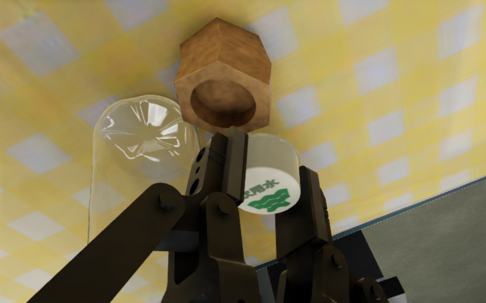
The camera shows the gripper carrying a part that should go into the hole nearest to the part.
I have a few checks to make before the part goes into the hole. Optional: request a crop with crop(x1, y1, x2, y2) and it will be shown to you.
crop(120, 10, 390, 280)
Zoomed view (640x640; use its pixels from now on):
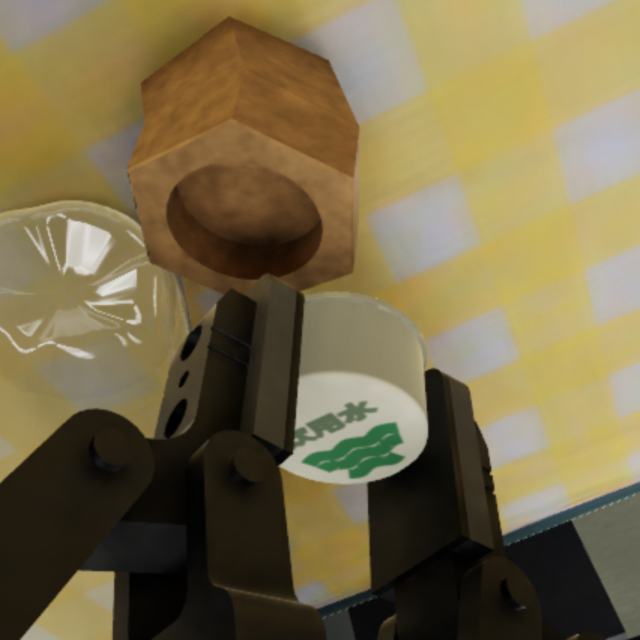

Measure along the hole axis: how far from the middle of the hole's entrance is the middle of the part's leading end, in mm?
31.1 mm

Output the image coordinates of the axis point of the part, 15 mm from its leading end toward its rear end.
(336, 418)

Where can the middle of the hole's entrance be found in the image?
(244, 225)

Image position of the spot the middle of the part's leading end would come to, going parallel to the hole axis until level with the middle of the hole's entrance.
(352, 236)

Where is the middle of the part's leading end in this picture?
(339, 353)

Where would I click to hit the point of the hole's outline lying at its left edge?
(166, 211)

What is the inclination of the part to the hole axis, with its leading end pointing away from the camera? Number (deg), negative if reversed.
4.0

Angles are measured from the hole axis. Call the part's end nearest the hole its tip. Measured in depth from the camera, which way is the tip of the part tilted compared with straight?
Away from the camera
